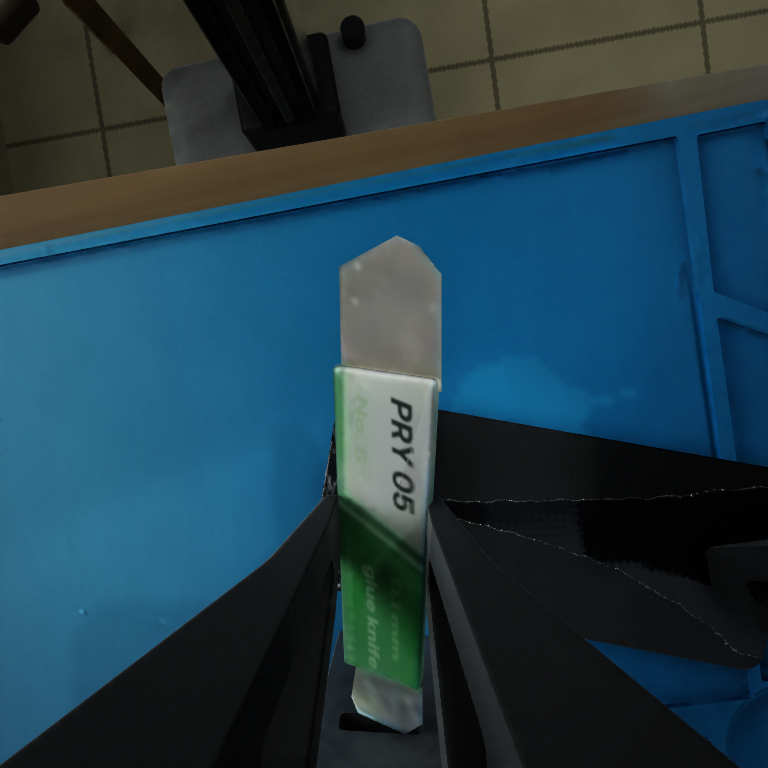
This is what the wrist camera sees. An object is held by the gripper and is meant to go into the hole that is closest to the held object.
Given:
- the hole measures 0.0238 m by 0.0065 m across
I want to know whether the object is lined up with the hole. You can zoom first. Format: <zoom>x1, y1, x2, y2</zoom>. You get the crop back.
<zoom>220, 400, 580, 760</zoom>
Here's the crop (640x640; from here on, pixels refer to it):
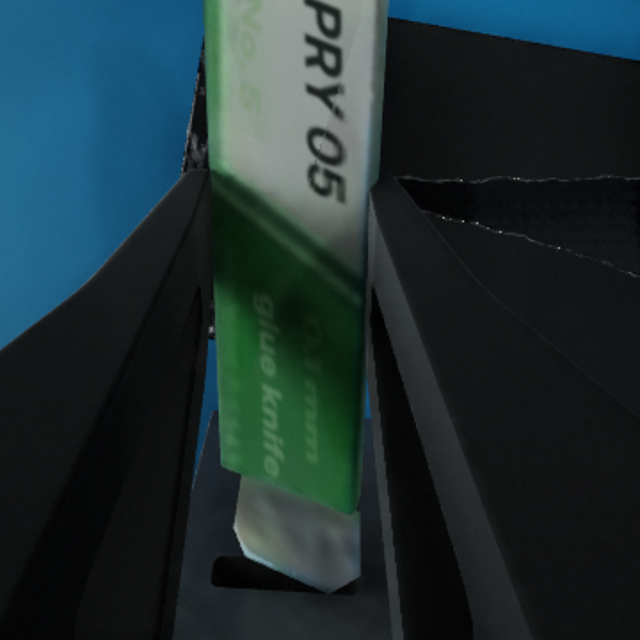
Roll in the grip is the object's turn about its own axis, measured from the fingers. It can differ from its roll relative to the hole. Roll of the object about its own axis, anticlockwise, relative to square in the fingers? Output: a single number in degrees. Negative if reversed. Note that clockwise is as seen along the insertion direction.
-18.8
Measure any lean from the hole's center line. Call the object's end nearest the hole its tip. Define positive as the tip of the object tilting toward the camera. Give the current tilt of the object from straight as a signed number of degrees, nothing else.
-14.5
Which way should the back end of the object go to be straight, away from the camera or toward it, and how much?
Away from the camera, 14.5 degrees.
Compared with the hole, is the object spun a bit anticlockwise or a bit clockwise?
clockwise
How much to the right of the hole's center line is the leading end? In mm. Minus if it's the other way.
0
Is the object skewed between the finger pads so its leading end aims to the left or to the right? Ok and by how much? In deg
1.1° left
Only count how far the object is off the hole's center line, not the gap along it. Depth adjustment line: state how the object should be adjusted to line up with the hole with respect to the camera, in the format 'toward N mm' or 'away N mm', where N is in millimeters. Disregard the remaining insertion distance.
away 2 mm
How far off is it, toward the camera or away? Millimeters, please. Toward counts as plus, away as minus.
+2 mm
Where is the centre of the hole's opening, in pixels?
(288, 575)
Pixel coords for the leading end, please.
(290, 578)
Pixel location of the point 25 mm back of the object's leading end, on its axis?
(294, 450)
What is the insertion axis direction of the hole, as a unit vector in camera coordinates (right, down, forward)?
[-0.02, 1.00, 0.05]
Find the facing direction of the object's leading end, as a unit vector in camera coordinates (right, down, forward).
[-0.02, 0.96, 0.30]
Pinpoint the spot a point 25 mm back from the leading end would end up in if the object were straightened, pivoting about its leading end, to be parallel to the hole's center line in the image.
(294, 419)
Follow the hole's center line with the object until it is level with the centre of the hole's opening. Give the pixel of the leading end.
(290, 584)
